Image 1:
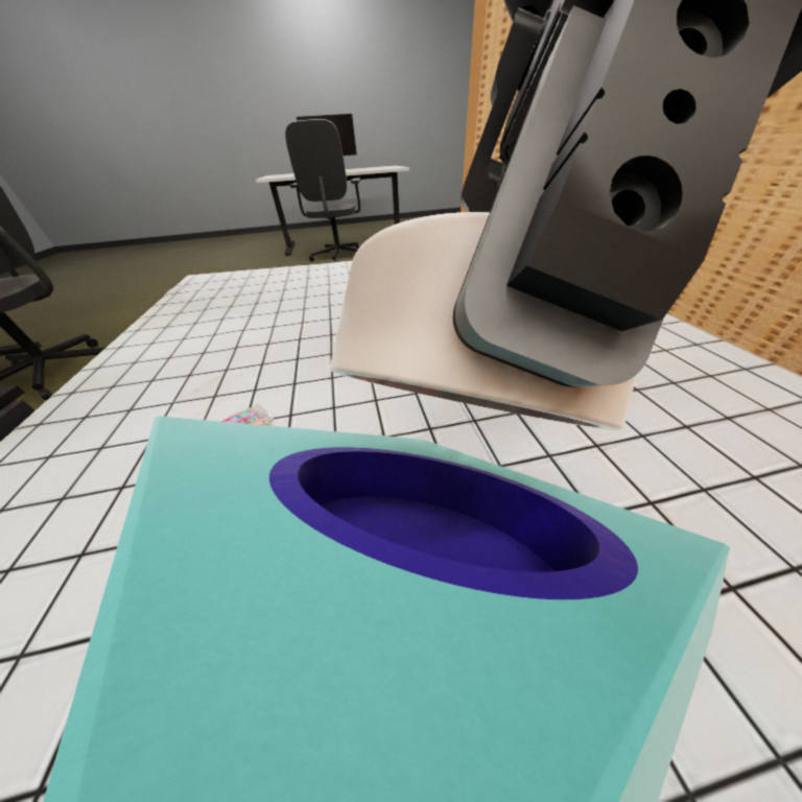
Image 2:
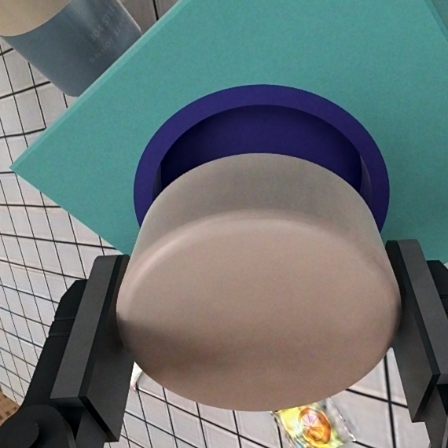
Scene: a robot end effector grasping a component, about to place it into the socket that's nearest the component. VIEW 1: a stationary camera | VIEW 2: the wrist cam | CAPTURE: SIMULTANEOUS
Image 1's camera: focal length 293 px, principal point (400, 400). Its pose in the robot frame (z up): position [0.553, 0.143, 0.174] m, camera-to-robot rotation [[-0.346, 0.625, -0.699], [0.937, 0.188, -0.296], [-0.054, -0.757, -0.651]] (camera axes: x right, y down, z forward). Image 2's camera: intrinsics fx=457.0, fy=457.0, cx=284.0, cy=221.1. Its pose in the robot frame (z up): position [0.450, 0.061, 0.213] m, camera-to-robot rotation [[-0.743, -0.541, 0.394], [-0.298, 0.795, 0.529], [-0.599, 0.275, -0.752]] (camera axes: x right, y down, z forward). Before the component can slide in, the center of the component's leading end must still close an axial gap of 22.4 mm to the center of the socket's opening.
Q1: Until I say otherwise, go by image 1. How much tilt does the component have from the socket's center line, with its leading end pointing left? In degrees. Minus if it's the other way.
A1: 1

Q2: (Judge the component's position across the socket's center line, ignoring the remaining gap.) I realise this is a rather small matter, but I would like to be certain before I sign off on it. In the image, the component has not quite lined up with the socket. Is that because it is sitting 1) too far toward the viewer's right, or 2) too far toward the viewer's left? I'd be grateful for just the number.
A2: 1

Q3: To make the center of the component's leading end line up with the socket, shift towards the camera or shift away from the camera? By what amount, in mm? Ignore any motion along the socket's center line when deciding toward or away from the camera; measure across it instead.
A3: Away, 1 mm

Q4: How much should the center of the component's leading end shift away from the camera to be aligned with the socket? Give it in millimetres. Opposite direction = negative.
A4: 1
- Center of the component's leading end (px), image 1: (461, 400)
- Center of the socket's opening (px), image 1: (438, 487)
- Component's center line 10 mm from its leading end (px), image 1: (470, 359)
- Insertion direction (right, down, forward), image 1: [-0.19, 0.98, 0.01]
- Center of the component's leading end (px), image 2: (260, 258)
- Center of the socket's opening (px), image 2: (263, 209)
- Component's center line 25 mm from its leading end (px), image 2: (261, 330)
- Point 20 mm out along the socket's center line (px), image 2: (265, 250)
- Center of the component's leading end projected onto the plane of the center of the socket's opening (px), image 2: (259, 212)
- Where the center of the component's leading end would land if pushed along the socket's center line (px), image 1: (443, 489)
